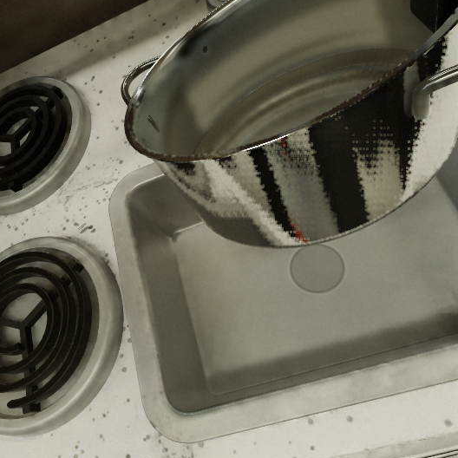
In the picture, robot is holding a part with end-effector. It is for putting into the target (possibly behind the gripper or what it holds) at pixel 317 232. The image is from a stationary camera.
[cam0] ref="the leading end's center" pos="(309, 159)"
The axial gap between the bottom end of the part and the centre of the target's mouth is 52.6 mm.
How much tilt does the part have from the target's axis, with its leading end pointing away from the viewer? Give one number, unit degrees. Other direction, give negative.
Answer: -16

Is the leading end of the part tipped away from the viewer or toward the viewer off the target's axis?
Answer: toward

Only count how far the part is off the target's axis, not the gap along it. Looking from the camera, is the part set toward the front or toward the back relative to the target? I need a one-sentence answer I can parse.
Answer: It is set toward the back.

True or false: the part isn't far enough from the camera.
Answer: False

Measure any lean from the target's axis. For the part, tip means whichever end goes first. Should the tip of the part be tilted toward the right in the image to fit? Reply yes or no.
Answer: no

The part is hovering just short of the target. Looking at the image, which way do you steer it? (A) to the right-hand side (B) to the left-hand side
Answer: A

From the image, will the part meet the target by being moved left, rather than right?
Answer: No

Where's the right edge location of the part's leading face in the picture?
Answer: (441, 128)

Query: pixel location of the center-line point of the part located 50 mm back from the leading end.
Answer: (277, 64)

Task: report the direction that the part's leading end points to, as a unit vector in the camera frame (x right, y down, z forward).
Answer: [0.49, 0.56, 0.67]

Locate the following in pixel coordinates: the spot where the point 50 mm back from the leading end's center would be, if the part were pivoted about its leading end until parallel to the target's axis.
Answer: (312, 79)

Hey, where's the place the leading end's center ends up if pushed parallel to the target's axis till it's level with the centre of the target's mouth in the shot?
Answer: (307, 208)

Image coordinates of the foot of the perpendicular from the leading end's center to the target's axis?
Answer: (322, 187)
